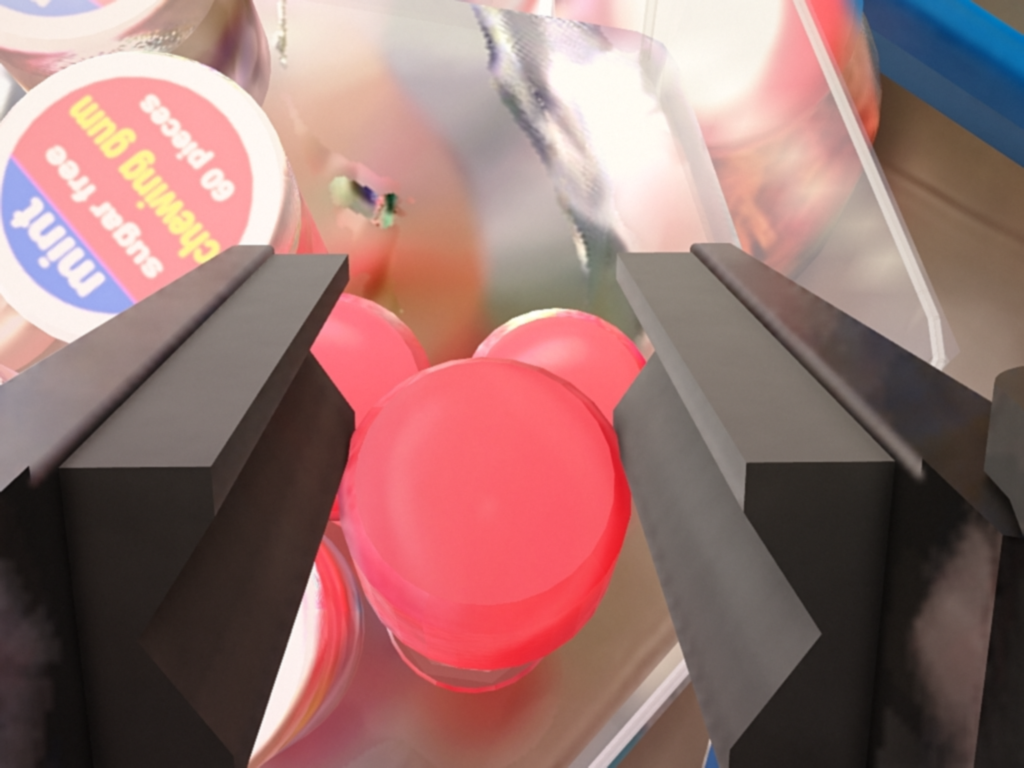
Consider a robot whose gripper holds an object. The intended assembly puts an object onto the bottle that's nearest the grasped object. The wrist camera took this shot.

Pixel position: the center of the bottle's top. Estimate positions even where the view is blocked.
(470, 597)
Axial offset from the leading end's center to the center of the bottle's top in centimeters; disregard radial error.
Can't tell exactly when looking along the axis: roughly 2.10 to 3.90 cm. A side view would settle it.
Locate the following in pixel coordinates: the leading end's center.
(485, 539)
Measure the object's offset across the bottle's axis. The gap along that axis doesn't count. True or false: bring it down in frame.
True
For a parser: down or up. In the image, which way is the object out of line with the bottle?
up
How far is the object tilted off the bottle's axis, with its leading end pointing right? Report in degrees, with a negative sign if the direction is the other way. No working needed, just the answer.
-0.1
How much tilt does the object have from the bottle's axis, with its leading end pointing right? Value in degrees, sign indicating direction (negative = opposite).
-0.1
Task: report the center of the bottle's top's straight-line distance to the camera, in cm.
16.5 cm
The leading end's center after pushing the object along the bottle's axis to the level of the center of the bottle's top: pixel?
(486, 555)
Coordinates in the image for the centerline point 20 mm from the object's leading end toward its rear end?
(485, 475)
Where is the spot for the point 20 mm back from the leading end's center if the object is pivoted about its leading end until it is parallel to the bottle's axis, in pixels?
(484, 526)
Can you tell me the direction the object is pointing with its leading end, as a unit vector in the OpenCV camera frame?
[-0.02, 0.43, 0.90]
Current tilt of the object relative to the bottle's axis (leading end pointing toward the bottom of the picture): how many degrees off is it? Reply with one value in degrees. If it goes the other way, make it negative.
14.1
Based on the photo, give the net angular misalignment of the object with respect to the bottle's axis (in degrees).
14.1 degrees
